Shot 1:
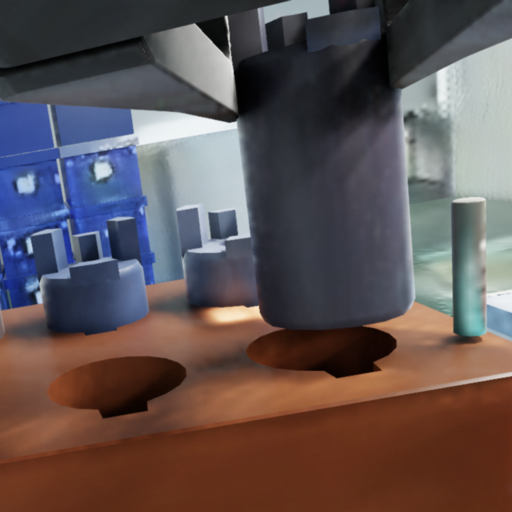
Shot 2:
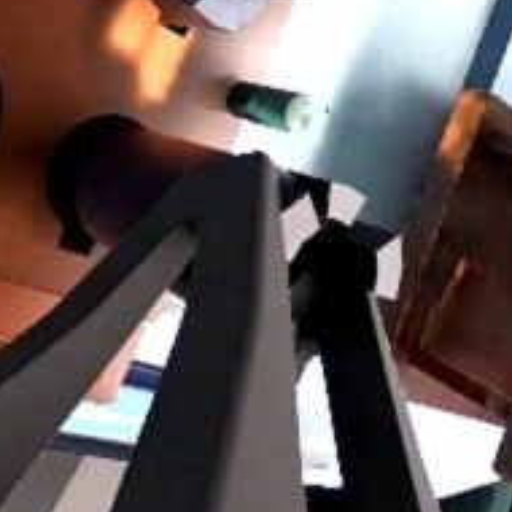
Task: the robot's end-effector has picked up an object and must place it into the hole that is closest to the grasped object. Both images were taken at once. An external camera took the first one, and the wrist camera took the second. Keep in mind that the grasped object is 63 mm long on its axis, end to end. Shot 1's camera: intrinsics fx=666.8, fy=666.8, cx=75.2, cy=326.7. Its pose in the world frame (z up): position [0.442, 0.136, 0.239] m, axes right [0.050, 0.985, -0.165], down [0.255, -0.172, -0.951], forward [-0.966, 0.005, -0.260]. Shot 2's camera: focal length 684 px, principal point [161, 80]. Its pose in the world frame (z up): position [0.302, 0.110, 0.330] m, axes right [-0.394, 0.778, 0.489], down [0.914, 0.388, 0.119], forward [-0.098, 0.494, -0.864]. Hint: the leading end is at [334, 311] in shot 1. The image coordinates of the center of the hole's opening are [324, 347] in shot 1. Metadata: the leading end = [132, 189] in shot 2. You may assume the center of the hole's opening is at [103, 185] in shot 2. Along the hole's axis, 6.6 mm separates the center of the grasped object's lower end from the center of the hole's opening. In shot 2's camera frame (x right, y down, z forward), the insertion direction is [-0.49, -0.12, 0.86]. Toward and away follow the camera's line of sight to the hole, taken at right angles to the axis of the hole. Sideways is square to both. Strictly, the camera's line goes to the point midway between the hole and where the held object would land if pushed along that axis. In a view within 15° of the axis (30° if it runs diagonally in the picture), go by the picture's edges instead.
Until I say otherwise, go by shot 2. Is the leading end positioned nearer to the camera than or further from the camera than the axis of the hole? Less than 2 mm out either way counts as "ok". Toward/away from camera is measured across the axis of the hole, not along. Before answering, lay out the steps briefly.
Shot 2: leading end at [132, 189], hole at [103, 185]
Shot 1: leading end at [334, 311], hole at [324, 347]
Let g be the gap along the axis, d the offset away from shot 2's camera, and s the offset downward in shot 2
s ≈ -2.6 mm
In shot 2 it looks 5.9 mm out along the axis: 0.49 g + 0.87 d + 0.01 s = 5.9
In shot 1 it looks 7.3 mm out along the axis: 0.94 g + 0.08 d - 0.32 s = 7.3
Solving: g = 6.6 mm, d = 3.1 mm
So: Further
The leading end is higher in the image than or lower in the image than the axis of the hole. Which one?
Higher
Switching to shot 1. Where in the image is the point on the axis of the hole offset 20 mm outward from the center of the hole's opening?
[317, 251]
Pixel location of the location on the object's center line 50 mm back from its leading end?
[310, 55]
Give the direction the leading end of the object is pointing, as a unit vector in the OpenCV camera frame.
[0.18, 0.96, 0.22]
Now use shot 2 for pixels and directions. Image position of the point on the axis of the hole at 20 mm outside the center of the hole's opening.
[144, 210]
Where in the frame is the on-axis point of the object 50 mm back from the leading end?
[276, 255]
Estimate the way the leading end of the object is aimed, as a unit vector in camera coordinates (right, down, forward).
[-0.50, -0.08, 0.86]
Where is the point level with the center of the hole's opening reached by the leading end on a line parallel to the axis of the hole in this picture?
[119, 182]
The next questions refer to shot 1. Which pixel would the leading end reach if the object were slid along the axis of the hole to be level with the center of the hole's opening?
[336, 342]
